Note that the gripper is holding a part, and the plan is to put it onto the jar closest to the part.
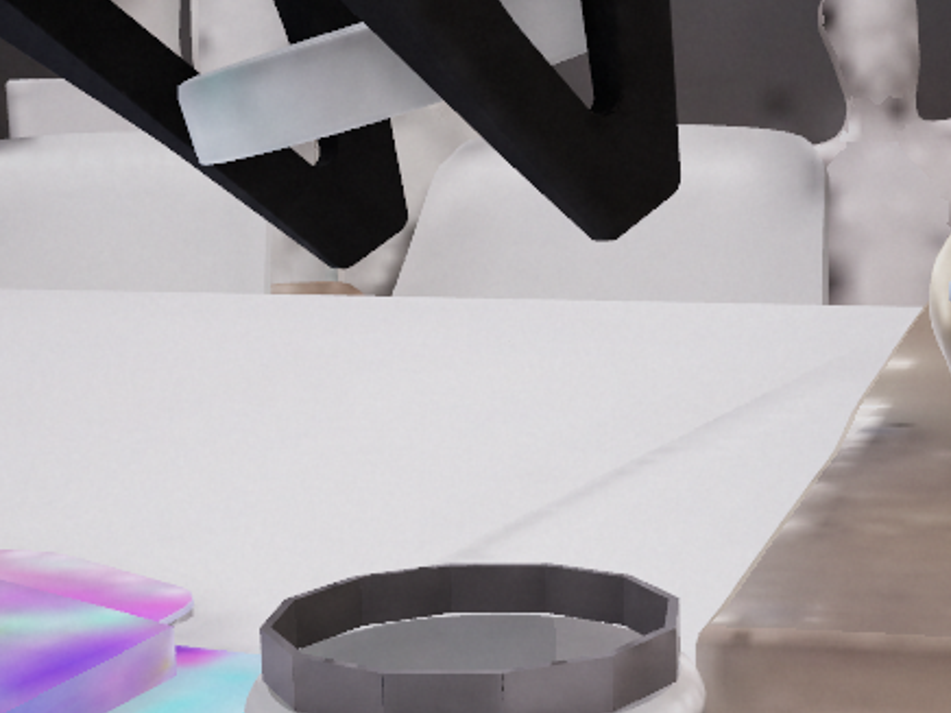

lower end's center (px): [415, 95]
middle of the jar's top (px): [472, 612]
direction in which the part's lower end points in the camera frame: [0.29, 0.93, 0.24]
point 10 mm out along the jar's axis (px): [469, 537]
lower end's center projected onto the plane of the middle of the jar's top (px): [435, 568]
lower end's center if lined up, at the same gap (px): [453, 95]

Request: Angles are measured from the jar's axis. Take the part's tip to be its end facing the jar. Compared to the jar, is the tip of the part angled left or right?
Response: Right.

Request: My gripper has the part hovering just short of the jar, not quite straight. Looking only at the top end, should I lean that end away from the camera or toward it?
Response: Away from the camera.

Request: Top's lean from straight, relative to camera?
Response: 3° toward the camera.

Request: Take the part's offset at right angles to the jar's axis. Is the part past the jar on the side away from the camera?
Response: Yes

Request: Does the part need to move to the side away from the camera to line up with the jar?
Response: No

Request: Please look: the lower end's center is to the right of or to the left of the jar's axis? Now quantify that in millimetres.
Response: left, 4.8 mm

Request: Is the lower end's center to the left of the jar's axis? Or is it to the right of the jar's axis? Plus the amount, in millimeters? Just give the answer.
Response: left, 4.8 mm
